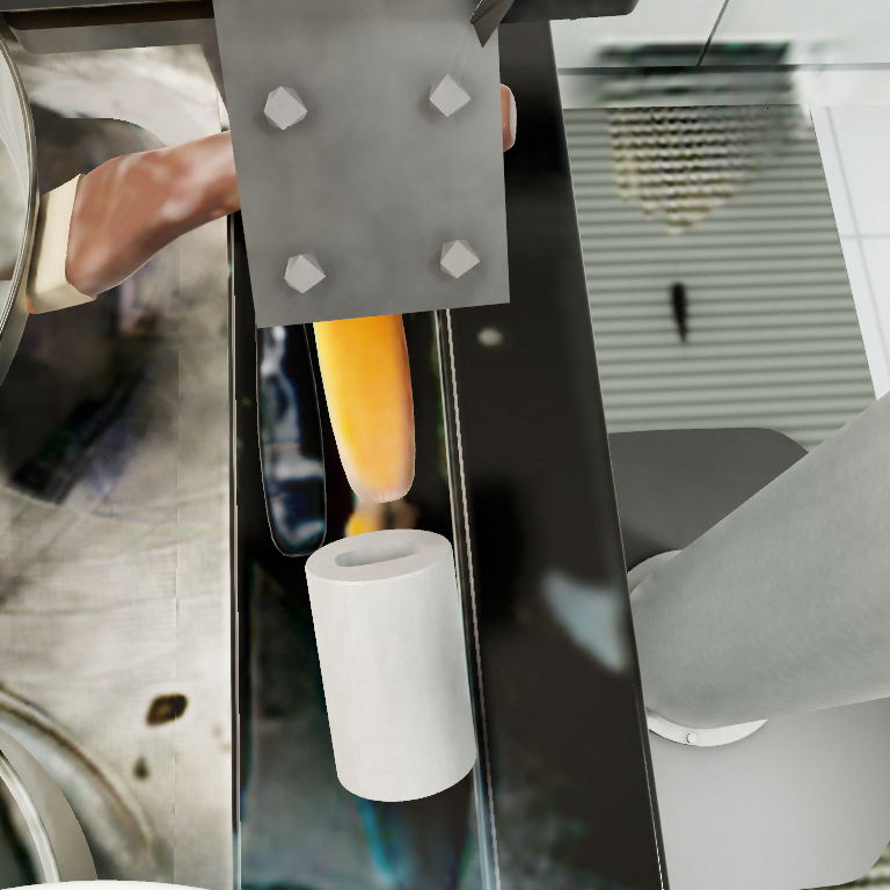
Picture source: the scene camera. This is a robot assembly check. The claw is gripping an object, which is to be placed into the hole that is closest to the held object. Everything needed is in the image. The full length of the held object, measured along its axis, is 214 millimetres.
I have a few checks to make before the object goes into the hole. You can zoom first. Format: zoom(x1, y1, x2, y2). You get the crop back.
zoom(230, 270, 590, 630)
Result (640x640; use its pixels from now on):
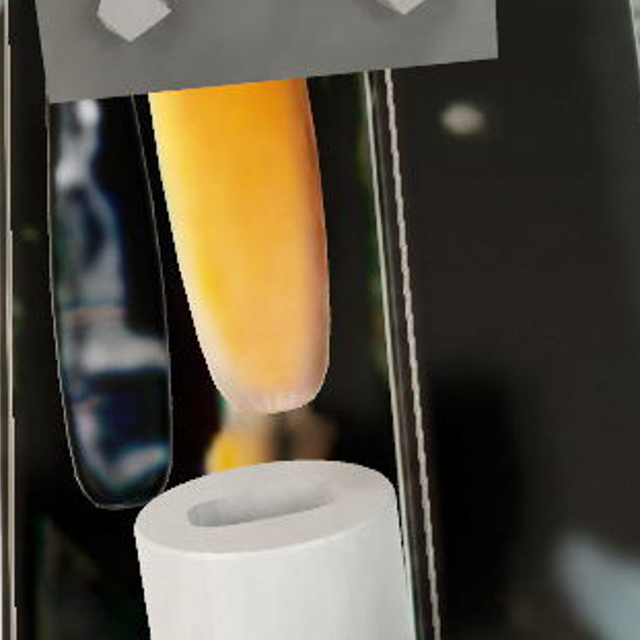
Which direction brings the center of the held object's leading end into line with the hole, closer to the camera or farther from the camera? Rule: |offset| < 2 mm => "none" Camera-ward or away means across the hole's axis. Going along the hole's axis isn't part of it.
none
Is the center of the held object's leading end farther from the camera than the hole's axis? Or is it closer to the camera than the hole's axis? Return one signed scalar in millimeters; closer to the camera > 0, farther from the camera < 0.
-0.6
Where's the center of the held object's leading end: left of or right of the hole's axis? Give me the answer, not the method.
right
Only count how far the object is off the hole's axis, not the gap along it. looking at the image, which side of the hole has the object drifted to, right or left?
right
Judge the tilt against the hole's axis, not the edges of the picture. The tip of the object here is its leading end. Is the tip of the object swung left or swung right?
It's swung right.
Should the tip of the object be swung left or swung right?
It should be swung left.
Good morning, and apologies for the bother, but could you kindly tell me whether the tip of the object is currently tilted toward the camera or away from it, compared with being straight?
Toward
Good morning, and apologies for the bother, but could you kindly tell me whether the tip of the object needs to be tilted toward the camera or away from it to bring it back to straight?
Away
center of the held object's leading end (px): (277, 407)
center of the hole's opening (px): (264, 503)
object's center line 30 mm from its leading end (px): (233, 144)
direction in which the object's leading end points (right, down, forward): [0.15, 0.97, 0.19]
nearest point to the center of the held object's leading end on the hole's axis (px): (252, 412)
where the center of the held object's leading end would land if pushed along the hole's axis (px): (289, 498)
